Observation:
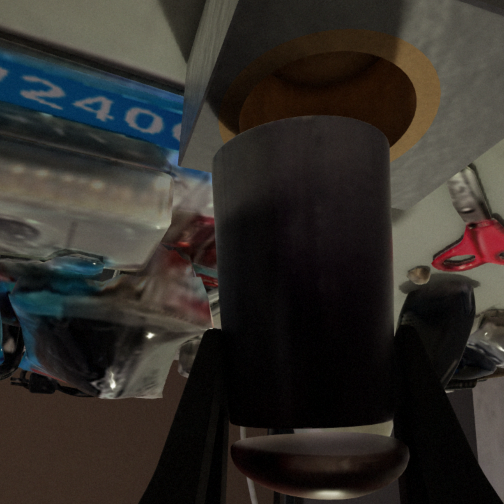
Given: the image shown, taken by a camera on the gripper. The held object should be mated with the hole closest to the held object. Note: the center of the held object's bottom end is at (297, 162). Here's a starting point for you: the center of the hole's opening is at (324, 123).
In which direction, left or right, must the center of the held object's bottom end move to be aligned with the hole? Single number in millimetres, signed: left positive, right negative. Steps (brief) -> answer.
Leading end at (297, 162), hole at (324, 123)
Gap along the axis ≈ 12.9 mm
Pushed straight in, it lands at (298, 115)
Its miss has a component of 26.1 px left
Scale that way ≈ 4.11 px/mm
Offset = 26.1 / 4.11 = 6.4 mm
Answer: -6.4

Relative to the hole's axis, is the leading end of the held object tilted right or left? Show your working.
Leading end at (297, 162)
50 mm back along its center line: (307, 380)
If it were straight, that would be at (294, 377)
The difference has a component of 12.3 px right
At about 4.71 px/mm, that's 12.3 / 4.71 = 2.6 mm
Its tail end leans asin(2.6 / 50) = 3° that way, so its leading end points left
Answer: Left

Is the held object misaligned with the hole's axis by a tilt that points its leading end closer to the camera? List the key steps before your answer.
If it were straight, the held object would be seen about 60° from end-on
It's seen about 69° from end-on
Its tail end leans 69 - 60 = 9° farther from the camera, so its leading end points closer to the camera
Answer: Yes

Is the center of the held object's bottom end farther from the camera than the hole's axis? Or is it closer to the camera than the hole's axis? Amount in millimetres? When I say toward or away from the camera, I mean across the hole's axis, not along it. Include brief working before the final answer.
Leading end at (297, 162), hole at (324, 123)
Gap along the axis ≈ 12.9 mm
Pushed straight in, it lands at (298, 115)
Its miss has a component of 7.7 px closer to the camera
Scale that way ≈ 2.42 px/mm
Offset = 7.7 / 2.42 = 3.2 mm
Answer: Closer, 3.2 mm

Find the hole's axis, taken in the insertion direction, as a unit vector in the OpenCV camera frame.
[0.02, -0.95, 0.31]

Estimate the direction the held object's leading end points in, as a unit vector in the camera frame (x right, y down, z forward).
[-0.04, -0.99, 0.16]

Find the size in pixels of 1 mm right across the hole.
4.1

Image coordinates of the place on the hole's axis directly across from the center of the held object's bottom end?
(324, 169)
